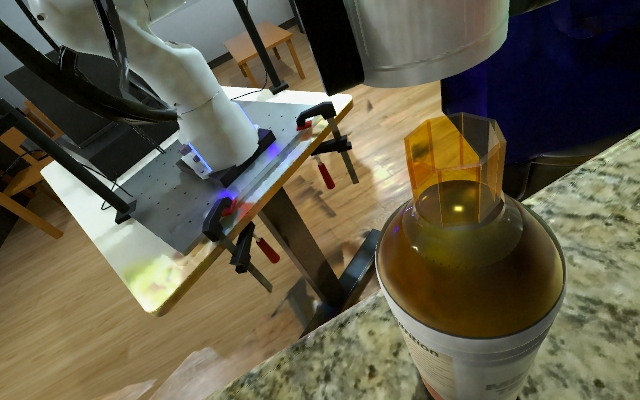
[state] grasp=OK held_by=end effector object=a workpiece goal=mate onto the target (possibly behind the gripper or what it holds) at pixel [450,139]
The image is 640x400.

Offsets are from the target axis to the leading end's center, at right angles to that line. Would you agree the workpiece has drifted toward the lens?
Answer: Yes
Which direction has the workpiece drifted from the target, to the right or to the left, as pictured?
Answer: It has drifted to the left.
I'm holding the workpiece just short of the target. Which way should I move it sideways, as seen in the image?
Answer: Right.
